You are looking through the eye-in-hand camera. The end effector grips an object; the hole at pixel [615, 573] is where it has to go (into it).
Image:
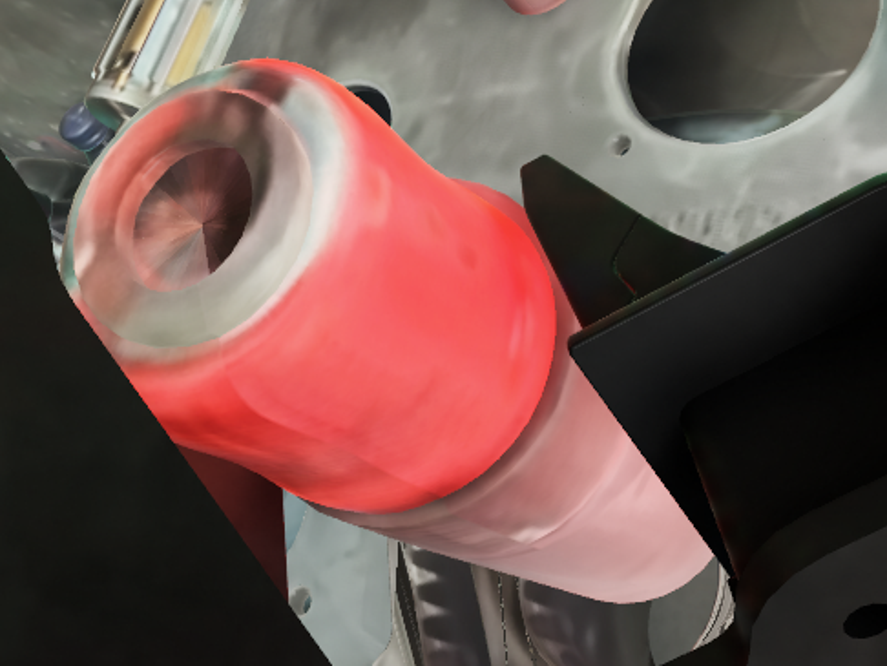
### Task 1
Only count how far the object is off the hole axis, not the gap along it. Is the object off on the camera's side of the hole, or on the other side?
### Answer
the camera's side

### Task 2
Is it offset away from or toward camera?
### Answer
Toward

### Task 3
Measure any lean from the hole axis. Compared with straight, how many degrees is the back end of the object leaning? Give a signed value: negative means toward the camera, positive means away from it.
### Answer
-9°

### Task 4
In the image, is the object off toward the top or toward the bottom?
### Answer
Top

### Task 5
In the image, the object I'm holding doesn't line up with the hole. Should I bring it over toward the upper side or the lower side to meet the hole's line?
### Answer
lower

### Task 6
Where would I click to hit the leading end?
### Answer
(624, 483)

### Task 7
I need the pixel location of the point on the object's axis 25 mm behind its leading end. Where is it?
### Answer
(583, 457)

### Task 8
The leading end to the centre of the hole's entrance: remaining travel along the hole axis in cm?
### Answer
2.60 cm

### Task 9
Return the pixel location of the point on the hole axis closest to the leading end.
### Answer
(559, 547)

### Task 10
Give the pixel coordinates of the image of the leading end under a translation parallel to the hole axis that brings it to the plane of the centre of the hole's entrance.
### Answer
(675, 514)

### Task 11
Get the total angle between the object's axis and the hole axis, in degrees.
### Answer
9
